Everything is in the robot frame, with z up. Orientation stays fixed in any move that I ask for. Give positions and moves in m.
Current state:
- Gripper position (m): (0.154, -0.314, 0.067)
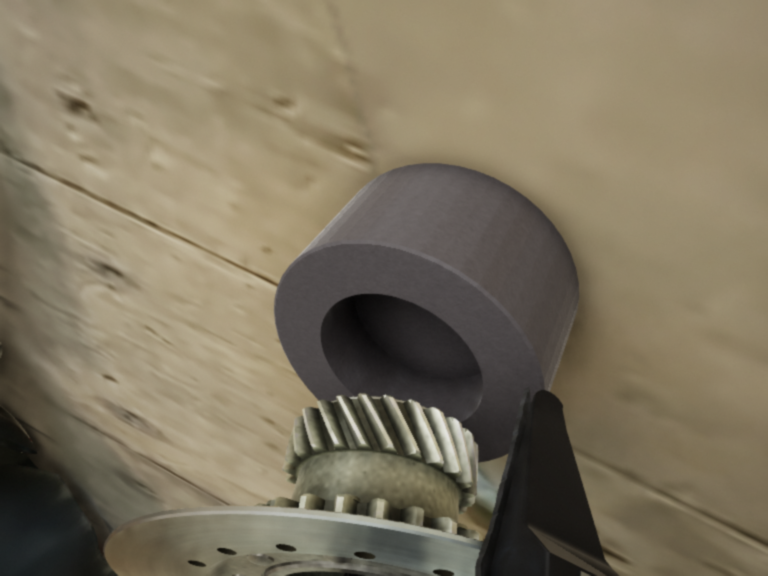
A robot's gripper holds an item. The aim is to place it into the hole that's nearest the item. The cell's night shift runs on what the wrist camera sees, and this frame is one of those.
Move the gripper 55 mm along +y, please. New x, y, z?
(0.154, -0.259, 0.067)
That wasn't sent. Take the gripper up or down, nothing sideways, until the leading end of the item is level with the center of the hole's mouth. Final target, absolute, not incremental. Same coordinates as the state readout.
(0.154, -0.314, 0.048)
